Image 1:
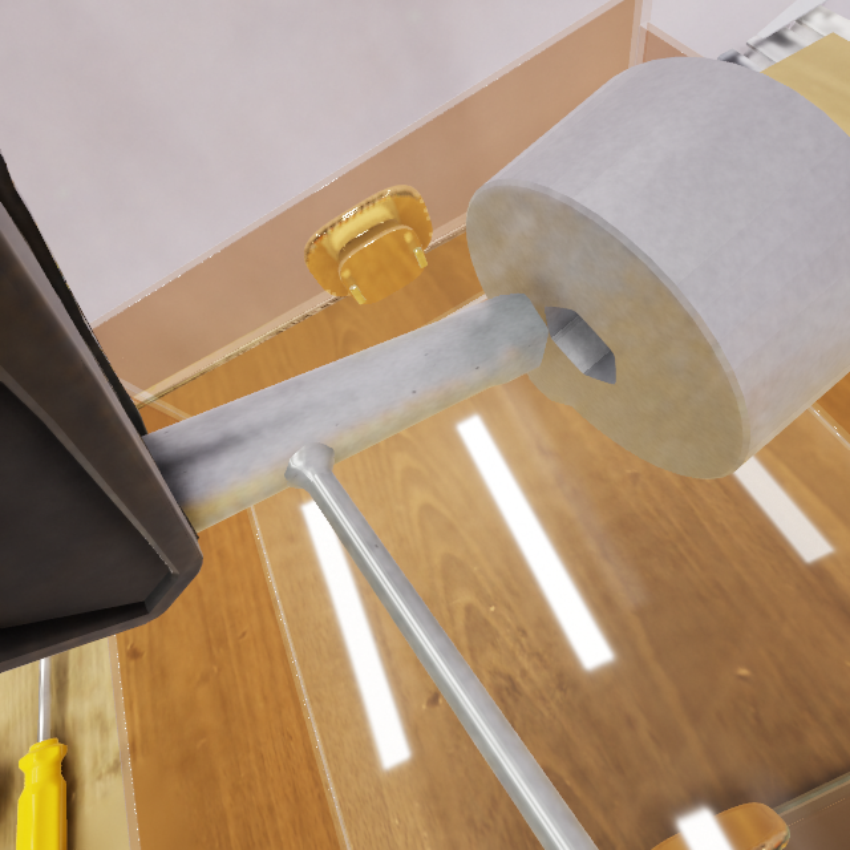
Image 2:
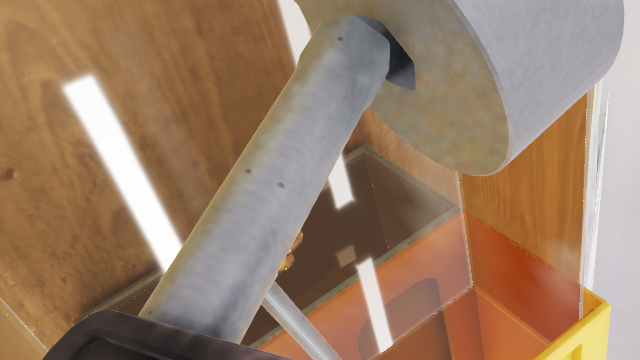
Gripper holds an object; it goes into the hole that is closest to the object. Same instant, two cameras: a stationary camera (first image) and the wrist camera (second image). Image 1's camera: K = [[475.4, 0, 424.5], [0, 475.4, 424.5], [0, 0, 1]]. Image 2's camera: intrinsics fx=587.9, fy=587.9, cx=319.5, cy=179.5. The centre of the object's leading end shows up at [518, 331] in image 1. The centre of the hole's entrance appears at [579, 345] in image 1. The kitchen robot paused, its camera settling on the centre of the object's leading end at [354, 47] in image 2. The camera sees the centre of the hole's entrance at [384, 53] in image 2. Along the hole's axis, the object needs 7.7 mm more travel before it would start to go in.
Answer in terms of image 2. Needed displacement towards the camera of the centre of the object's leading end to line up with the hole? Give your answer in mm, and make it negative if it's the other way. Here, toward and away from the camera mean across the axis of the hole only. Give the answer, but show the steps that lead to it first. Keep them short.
Image 2: leading end at [354, 47], hole at [384, 53]
Image 1: leading end at [518, 331], hole at [579, 345]
Let g be the gap along the axis, d the offset away from image 2's camera, and s the offset downward in image 2
s ≈ -4.8 mm
In image 2 it looks 3.8 mm out along the axis: 0.93 g + 0.37 d + 0.01 s = 3.8
In image 1 it looks -10.2 mm across the axis (down is positive): 0.84 d + 0.54 s = -10.2
Solving: g = 7.7 mm, d = -9.1 mm
=> -9.1
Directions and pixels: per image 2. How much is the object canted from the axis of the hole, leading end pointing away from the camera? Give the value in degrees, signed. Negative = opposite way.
23
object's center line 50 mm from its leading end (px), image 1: [288, 433]
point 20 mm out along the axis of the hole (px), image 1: [504, 408]
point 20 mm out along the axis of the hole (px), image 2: [315, 109]
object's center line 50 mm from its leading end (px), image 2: [233, 253]
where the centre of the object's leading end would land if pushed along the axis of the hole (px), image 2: [382, 24]
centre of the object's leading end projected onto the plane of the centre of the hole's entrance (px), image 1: [546, 306]
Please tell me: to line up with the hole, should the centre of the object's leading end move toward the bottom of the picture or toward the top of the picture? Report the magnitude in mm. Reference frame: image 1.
down, 10.2 mm
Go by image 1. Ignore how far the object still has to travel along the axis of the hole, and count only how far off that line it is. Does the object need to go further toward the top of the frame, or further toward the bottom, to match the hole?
Further toward the bottom
